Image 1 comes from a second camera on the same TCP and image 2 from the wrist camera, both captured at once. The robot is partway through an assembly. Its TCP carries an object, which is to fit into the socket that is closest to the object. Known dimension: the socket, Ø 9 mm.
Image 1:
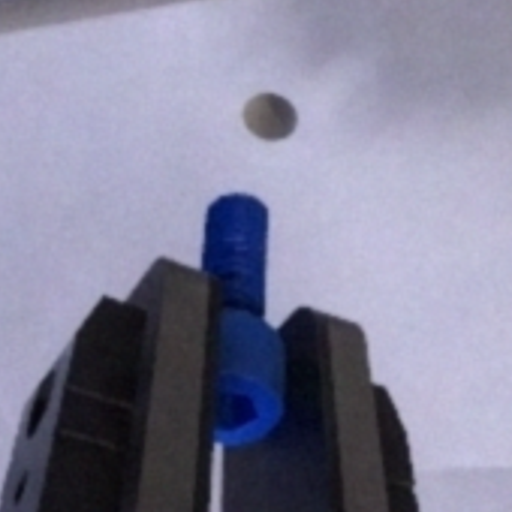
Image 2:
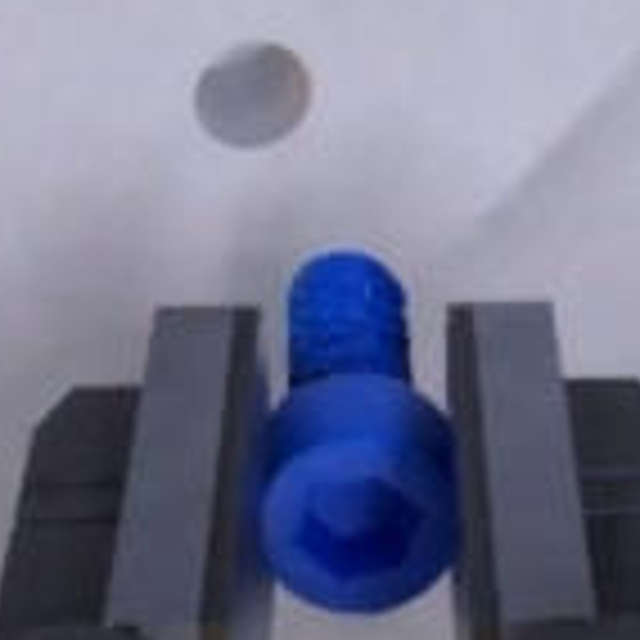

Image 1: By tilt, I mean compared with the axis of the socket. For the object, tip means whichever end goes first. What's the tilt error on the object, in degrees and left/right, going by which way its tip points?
9.3° left
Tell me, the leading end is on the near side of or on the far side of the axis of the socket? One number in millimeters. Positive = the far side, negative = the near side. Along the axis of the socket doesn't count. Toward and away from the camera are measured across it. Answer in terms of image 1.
-2.7
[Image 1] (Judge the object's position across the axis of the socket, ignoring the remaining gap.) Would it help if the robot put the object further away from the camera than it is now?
Yes
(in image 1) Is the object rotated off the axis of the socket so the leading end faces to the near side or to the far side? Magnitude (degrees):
5.4 degrees to the near side
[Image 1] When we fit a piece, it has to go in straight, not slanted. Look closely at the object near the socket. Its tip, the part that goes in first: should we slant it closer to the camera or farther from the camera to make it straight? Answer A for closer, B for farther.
B
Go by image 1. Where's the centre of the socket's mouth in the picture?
(269, 117)
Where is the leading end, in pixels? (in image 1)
(237, 212)
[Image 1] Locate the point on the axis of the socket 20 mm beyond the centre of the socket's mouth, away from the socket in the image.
(247, 194)
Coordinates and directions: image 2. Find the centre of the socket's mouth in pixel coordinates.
(253, 96)
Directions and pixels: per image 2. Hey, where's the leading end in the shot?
(346, 302)
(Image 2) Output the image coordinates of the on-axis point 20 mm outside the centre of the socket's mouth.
(306, 223)
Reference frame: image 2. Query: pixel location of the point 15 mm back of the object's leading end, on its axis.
(353, 414)
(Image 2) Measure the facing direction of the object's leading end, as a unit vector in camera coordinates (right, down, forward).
[-0.04, -0.35, 0.94]
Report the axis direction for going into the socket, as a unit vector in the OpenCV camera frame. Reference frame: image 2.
[-0.22, -0.38, 0.90]
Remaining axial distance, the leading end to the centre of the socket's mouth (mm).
27.2 mm
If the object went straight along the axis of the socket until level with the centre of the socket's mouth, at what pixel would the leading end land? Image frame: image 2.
(271, 122)
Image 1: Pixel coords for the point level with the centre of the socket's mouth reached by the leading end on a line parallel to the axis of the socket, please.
(270, 103)
